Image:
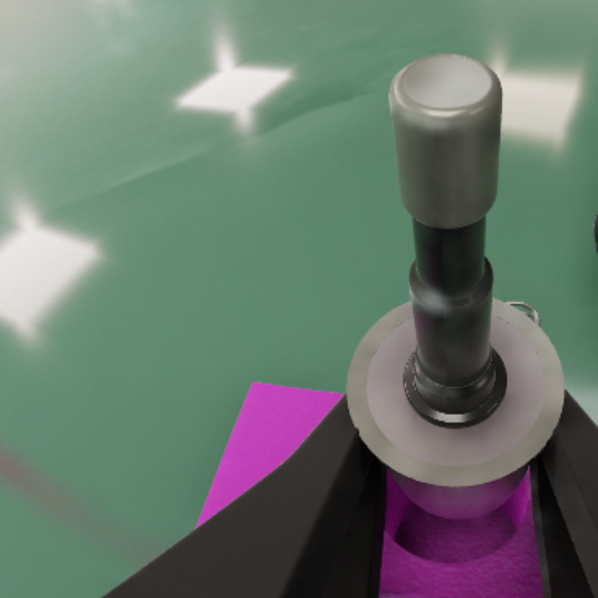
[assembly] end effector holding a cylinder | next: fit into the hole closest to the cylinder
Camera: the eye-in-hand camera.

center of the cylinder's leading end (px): [458, 456]
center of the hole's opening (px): [451, 495]
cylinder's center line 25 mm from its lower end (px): [456, 403]
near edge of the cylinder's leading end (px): [464, 519]
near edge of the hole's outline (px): [456, 563]
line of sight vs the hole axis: 27.9°
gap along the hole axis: 11 mm
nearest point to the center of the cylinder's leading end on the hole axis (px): [448, 468]
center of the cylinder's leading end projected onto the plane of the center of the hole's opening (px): [460, 483]

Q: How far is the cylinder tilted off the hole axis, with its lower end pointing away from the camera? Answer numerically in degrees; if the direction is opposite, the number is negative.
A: 12.5

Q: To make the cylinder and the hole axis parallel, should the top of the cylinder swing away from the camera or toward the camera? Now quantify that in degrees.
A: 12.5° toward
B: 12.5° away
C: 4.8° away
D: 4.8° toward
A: B

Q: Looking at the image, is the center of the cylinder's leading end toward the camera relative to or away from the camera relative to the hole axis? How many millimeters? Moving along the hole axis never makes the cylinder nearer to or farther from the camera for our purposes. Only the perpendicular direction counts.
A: away, 2 mm

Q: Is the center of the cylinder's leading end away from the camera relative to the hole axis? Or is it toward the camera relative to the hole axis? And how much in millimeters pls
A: away, 2 mm

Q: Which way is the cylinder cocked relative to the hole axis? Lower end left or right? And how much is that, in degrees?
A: 0.0°

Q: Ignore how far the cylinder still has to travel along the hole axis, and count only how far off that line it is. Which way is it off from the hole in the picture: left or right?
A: Right

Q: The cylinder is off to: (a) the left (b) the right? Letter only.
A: b
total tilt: 12.5°
